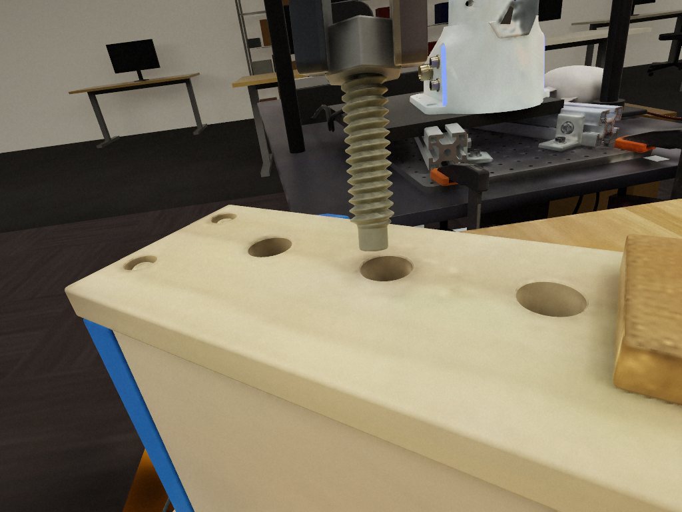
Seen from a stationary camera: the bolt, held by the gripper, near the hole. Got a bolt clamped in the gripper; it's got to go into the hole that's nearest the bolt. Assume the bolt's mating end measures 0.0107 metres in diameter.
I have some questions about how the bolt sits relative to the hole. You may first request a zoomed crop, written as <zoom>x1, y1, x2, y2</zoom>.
<zoom>220, 70, 530, 380</zoom>
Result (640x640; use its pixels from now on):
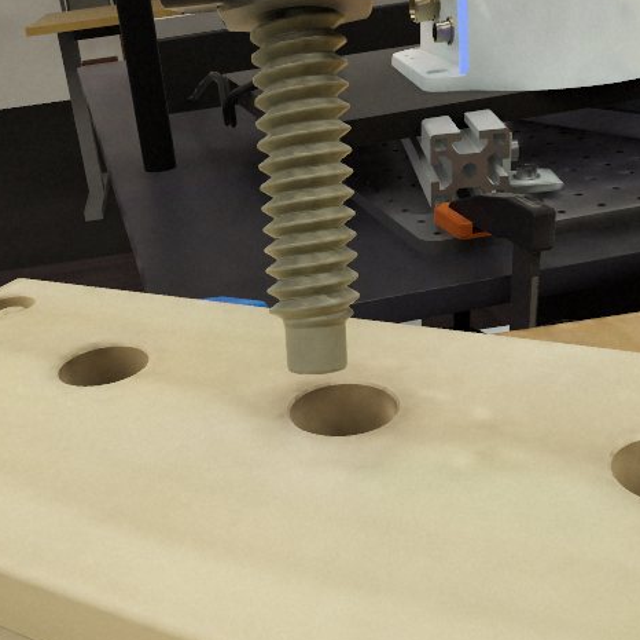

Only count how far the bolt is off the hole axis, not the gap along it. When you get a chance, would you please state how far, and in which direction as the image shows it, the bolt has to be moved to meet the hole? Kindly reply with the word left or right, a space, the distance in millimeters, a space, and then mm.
right 2.7 mm

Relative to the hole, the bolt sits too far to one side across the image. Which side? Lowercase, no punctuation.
left

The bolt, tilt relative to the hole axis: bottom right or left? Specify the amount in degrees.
Left, 1.5°

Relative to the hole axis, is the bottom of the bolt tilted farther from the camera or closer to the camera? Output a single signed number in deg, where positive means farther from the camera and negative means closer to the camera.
-17.3

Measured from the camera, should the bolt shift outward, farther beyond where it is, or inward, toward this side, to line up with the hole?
Outward

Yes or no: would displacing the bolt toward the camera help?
No
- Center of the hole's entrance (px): x=342, y=406
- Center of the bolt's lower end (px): x=317, y=370
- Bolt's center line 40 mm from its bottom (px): x=297, y=24
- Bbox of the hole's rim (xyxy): [289, 381, 397, 435]
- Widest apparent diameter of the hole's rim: 108 px
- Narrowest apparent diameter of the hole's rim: 52 px
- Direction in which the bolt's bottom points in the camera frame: [0.07, 0.98, 0.17]
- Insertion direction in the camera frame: [0.12, 0.88, 0.46]
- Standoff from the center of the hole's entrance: 7.6 mm
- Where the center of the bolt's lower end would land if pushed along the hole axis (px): x=322, y=423
